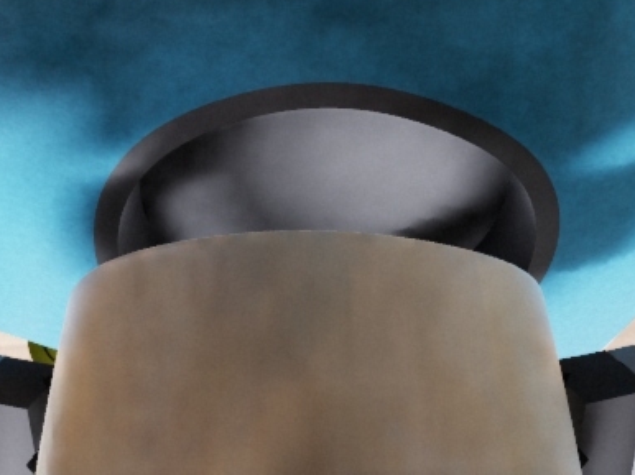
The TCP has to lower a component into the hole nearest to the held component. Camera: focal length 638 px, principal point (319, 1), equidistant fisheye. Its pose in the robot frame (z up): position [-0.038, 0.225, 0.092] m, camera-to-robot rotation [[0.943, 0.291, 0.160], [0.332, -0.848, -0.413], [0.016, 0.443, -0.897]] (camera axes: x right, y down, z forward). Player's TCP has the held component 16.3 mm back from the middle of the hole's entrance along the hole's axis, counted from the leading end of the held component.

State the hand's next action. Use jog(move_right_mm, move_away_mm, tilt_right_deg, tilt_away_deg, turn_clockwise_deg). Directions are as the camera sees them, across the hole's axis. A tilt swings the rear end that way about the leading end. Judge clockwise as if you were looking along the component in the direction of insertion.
jog(3.5, 3.4, -1, -11, 0)
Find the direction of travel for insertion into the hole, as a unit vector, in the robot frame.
[0.00, 0.00, -1.00]
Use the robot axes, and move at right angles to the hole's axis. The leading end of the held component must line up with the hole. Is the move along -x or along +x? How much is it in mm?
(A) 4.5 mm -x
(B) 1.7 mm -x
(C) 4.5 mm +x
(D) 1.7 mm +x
C
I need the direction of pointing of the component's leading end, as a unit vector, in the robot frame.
[-0.08, 0.18, -0.98]
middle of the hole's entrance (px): (327, 276)
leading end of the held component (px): (305, 347)
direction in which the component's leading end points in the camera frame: [-0.03, -0.61, 0.79]
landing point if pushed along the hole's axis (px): (305, 263)
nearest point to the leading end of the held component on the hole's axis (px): (330, 359)
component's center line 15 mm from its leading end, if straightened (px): (305, 440)
